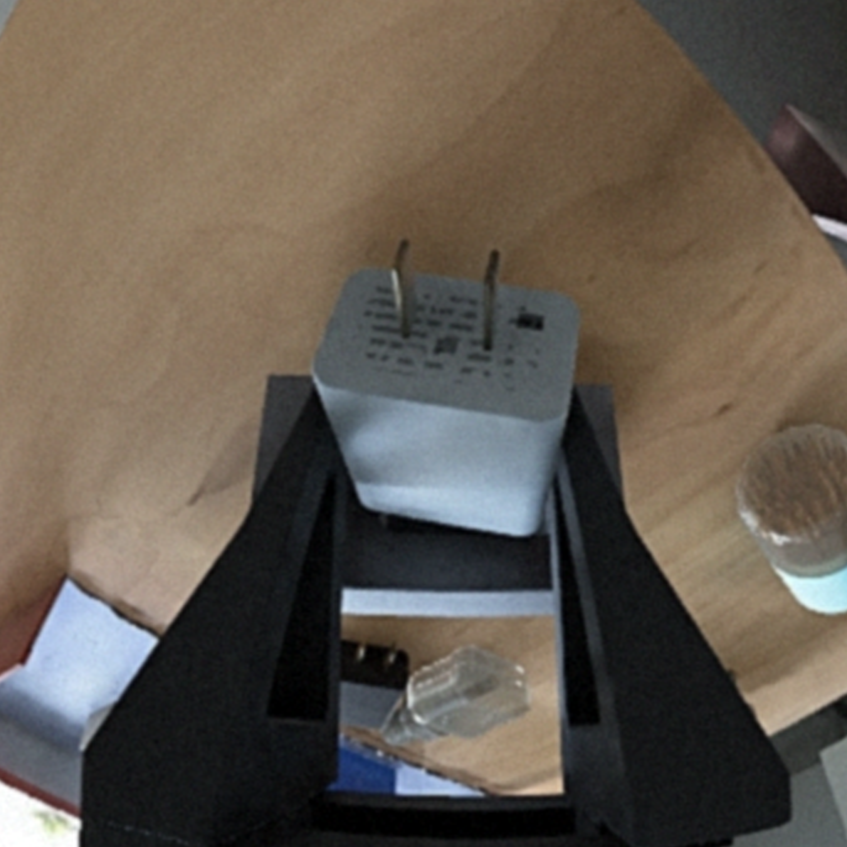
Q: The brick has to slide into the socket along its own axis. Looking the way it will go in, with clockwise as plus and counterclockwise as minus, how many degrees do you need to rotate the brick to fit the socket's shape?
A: -11°
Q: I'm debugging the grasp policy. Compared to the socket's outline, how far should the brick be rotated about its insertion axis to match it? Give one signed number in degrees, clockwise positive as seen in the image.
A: -11°
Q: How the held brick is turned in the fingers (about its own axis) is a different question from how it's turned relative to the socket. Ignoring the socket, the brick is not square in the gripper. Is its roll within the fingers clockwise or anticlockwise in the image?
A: Clockwise
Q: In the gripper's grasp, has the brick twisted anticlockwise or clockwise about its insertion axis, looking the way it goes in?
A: Clockwise
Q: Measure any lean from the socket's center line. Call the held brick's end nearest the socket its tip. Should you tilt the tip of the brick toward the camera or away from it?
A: away
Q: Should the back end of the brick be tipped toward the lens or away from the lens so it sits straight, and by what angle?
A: Toward the lens, 4°
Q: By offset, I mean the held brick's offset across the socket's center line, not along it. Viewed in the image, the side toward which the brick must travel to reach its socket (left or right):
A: Right
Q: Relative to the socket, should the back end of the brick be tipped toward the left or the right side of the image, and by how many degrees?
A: Toward the right side, 6 degrees
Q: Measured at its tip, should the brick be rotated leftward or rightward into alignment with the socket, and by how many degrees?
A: Leftward, 6°
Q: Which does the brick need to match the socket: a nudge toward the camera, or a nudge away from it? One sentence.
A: It needs a nudge away from the camera.
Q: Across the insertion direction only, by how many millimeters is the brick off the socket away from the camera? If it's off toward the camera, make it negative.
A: -0.9 mm
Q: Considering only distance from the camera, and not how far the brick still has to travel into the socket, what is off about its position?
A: It is too close to the camera
